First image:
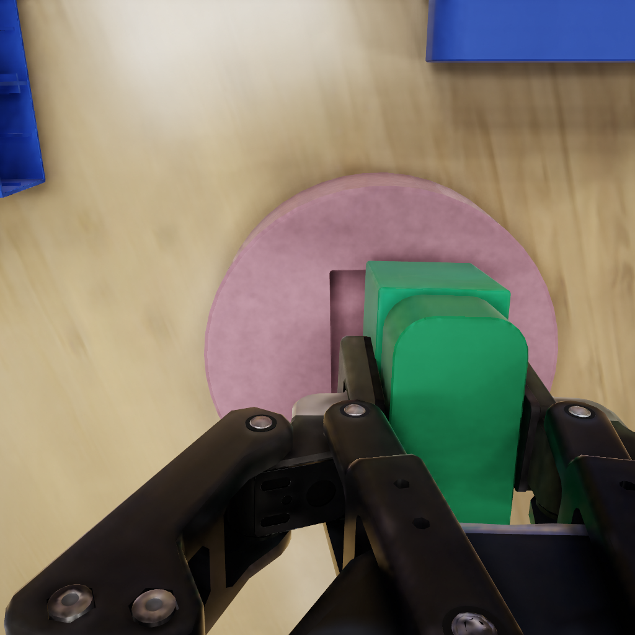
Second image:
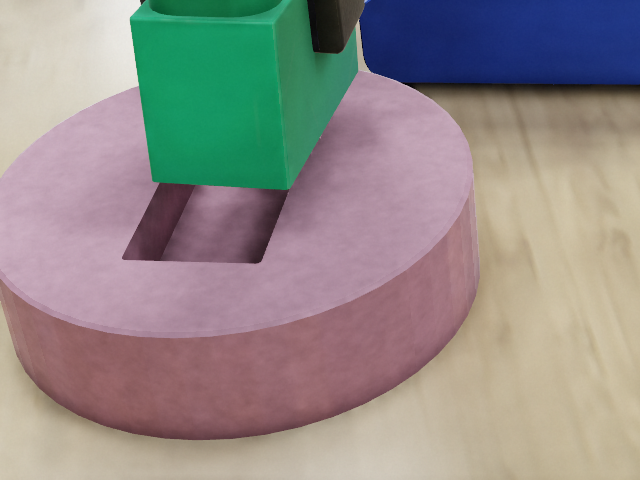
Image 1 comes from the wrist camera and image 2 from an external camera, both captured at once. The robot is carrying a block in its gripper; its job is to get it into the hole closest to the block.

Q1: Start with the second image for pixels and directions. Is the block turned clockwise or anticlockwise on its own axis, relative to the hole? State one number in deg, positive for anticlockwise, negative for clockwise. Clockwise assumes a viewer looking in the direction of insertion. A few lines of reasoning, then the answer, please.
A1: Across its leading end, its midline runs from (197, 119) to (327, 126)
Matched to the hole, that would run from (196, 121) to (327, 124)
So it's rolled about 3° clockwise
Final answer: -3
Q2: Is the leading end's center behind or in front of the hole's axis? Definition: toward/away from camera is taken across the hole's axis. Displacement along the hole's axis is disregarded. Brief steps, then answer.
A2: The second image: leading end at (261, 122), hole at (226, 180)
The first image: leading end at (413, 364), hole at (379, 363)
Let g be the gap along the axis, d the offset away from the second image's camera, and s the offset to the right in the second image
s ≈ 10.2 mm
In the second image it looks 11.6 mm out along the axis: 0.85 g + 0.53 d - 0.01 s = 11.6
In the first image it looks 1.9 mm out along the axis: 0.42 g - 0.89 d - 0.15 s = 1.9
Solving: g = 12.5 mm, d = 2.0 mm
Final answer: behind
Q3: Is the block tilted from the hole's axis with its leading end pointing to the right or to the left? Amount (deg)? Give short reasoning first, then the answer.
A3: Leading end at (261, 122)
20 mm back along its center line: (253, 41)
If it were straight, that would be at (249, 45)
The difference has a component of 5.1 px to the right
At about 4.5 px/mm, that's 5.1 / 4.5 = 1.1 mm
Its rear end leans asin(1.1 / 20) = 3° that way, so its leading end points to the left
Final answer: 3° left
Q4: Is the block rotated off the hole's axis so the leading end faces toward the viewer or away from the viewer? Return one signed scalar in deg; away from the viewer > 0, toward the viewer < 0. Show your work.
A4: Leading end at (261, 122)
20 mm back along its center line: (253, 41)
If it were straight, that would be at (249, 45)
The difference has a component of 3.8 px away from the viewer
At about 2.09 px/mm, that's 3.8 / 2.09 = 1.8 mm
Its rear end leans asin(1.8 / 20) = 5° that way, so its leading end points toward the viewer
Final answer: -5
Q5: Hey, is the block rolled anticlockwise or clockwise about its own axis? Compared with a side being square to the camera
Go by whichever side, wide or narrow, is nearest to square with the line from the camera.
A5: clockwise
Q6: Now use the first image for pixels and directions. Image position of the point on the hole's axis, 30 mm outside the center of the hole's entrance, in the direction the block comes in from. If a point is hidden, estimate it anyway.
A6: (387, 408)
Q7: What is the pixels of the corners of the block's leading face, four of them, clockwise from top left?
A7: (366, 260), (473, 263), (456, 460), (357, 458)
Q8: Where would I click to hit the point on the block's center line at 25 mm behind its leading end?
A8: (427, 395)
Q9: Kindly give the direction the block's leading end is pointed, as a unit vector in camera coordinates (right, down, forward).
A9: [0.00, -0.25, 0.97]
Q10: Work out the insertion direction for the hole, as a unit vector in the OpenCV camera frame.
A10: [0.02, -0.35, 0.94]
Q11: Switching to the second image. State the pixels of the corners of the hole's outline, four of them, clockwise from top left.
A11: (197, 109), (320, 110), (260, 263), (120, 259)
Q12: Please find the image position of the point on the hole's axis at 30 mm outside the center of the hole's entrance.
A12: (205, 67)
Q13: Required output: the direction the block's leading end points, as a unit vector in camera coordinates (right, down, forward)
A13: [0.07, 0.87, 0.49]
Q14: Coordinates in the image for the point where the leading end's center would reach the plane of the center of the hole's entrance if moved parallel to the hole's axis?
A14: (268, 168)
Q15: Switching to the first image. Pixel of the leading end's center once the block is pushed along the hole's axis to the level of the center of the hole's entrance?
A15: (408, 348)
